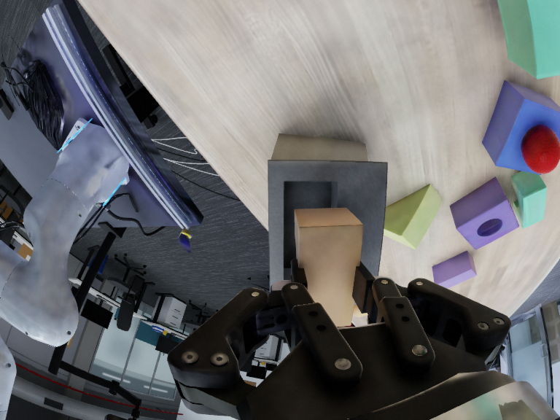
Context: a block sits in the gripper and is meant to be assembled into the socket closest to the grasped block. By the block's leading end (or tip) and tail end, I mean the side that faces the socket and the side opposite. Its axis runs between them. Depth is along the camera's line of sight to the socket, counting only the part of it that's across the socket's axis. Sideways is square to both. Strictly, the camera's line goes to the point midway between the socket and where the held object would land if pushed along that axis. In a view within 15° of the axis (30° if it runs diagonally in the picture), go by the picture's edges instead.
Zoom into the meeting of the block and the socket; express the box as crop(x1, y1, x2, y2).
crop(200, 140, 450, 390)
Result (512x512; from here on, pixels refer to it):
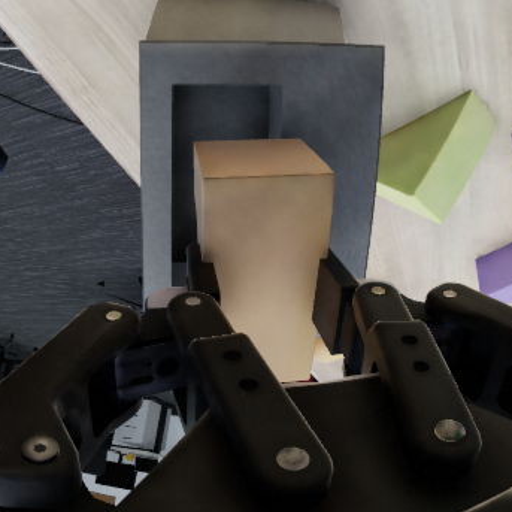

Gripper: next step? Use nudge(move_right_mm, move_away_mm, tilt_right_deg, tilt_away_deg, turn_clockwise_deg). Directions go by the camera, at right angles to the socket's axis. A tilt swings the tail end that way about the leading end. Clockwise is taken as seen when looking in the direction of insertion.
nudge(-0.3, -18.1, 1, -5, 1)

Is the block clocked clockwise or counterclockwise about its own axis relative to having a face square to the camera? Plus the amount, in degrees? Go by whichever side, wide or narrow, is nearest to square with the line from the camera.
19.1 deg clockwise
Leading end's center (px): [244, 238]
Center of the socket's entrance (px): [225, 191]
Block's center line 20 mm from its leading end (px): [253, 264]
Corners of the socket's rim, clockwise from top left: [171, 83], [282, 84], [272, 285], [171, 287]
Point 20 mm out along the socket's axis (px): [232, 208]
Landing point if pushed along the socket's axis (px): [242, 233]
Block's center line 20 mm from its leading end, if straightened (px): [252, 260]
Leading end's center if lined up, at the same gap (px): [226, 194]
